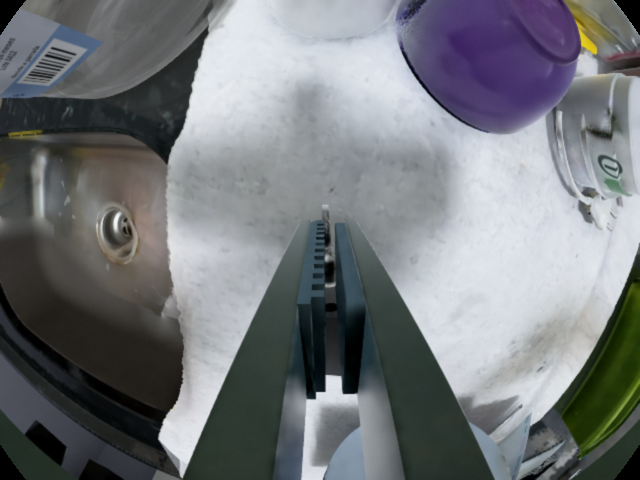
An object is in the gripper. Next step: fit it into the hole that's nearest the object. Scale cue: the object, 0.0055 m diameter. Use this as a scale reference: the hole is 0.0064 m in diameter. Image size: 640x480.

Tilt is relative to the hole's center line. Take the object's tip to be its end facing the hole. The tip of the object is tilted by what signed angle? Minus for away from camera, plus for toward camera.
-3°
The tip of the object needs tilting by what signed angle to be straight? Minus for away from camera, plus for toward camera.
+3°
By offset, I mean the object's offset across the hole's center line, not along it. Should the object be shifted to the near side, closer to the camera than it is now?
No
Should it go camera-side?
No.
